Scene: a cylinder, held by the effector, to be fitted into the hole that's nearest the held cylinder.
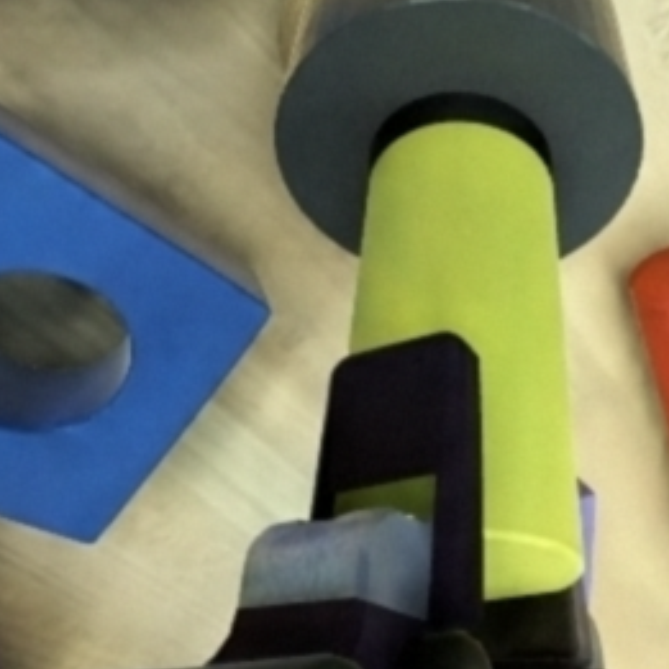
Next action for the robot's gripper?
It's lined up and straight, so guide it straight in.

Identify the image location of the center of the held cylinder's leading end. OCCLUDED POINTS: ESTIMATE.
[461, 195]

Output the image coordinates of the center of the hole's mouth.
[460, 172]

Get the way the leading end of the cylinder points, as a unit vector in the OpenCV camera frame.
[-0.01, -0.83, 0.55]

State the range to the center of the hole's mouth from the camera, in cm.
14.1 cm

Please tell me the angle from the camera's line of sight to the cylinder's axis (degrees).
45

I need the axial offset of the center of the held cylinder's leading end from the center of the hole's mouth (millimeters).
7

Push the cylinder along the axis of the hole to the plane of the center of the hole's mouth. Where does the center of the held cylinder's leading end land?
[461, 172]

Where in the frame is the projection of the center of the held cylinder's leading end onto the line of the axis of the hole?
[460, 195]

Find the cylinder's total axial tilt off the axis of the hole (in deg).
1
